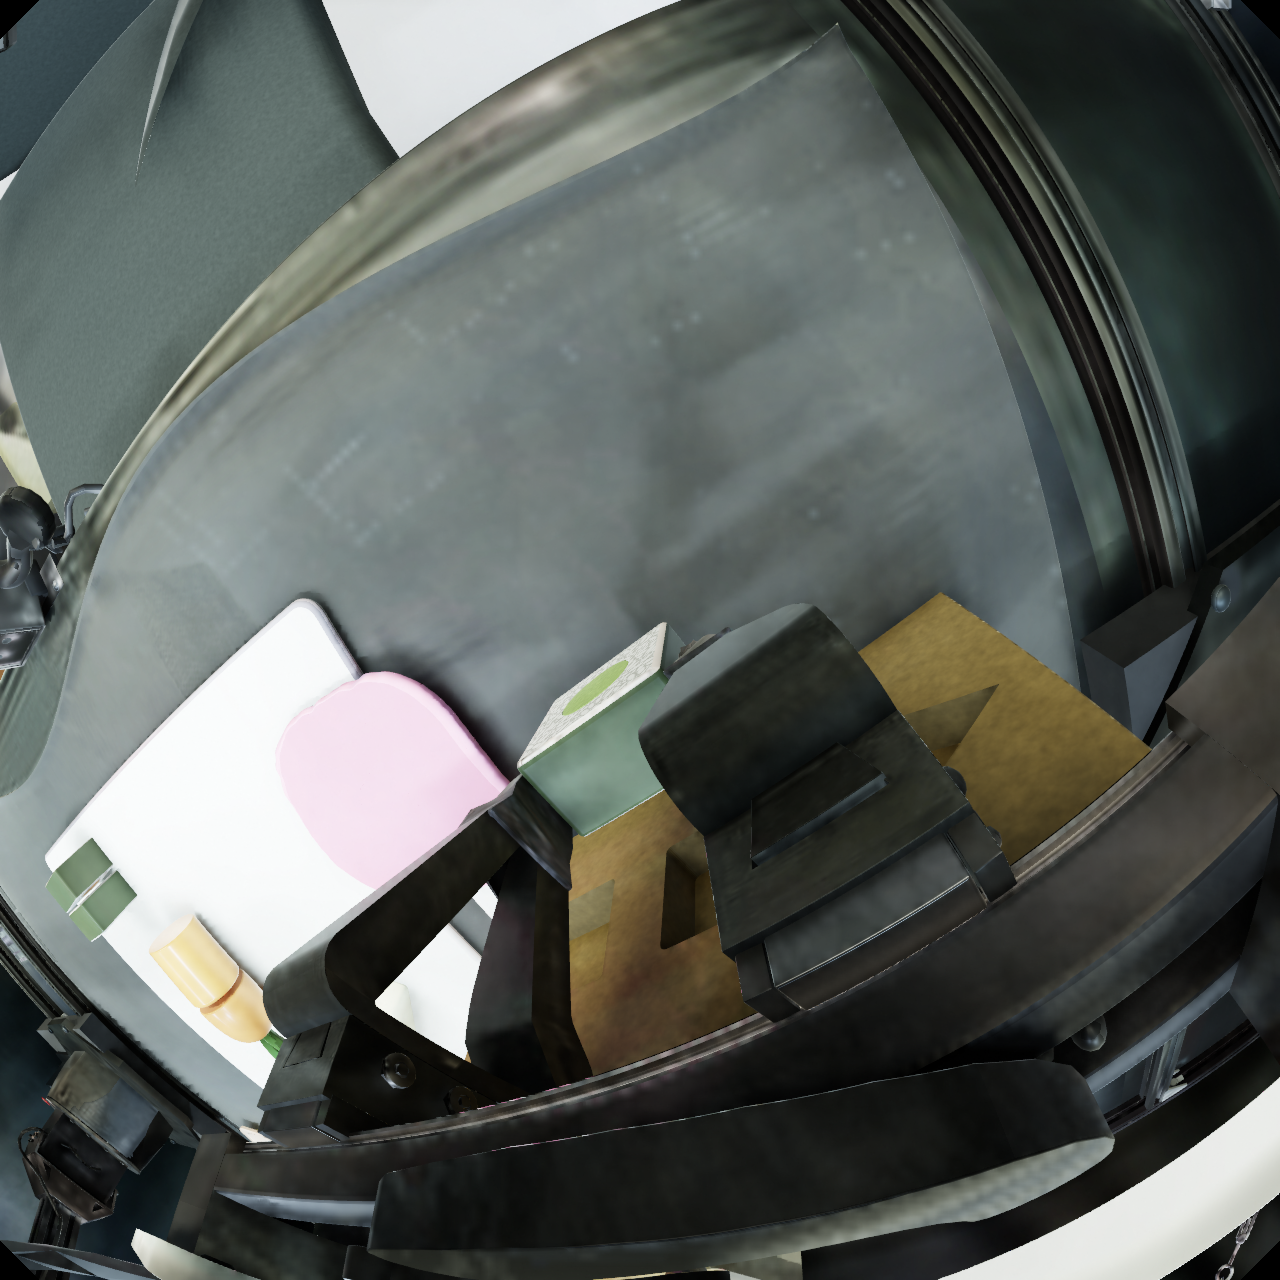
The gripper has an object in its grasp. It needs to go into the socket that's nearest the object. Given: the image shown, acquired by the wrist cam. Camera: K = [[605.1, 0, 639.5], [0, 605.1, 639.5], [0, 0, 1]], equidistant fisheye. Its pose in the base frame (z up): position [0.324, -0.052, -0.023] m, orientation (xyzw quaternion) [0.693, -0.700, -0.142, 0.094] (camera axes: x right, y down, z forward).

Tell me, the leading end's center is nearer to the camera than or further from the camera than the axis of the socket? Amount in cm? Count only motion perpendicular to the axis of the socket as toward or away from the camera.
0.8 cm further
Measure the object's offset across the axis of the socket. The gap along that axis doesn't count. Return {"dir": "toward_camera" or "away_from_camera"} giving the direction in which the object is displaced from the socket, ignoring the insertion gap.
{"dir": "away_from_camera"}
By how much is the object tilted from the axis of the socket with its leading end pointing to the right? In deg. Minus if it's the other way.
0
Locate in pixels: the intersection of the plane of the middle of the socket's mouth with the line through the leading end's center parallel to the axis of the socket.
[728, 837]
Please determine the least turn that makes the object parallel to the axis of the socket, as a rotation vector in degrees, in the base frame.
[0, 1, 1]
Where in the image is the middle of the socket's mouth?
[727, 861]
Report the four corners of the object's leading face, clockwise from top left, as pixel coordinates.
[599, 756], [715, 678], [727, 752], [581, 841]
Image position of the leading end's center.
[653, 755]
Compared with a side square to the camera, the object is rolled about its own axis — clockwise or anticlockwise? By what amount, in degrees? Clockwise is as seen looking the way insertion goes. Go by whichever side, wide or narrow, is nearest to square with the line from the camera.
21° clockwise
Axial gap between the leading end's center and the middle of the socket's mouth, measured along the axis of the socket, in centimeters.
3.0 cm
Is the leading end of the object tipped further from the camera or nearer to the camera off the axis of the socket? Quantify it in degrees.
1° further
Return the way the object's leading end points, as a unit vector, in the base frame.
[-0.80, -0.60, -0.01]
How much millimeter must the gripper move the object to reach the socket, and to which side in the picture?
4 mm to the left
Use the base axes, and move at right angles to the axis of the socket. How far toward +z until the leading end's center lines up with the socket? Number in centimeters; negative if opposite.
0.9
